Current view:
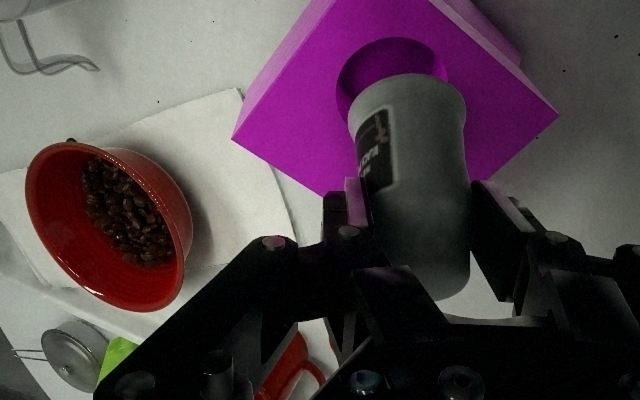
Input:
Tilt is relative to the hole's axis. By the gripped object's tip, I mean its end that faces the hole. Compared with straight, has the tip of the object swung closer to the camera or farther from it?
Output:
closer

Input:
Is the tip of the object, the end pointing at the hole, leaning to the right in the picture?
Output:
Yes

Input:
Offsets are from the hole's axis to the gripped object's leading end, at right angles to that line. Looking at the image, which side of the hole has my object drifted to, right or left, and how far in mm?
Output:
Right, 3.0 mm
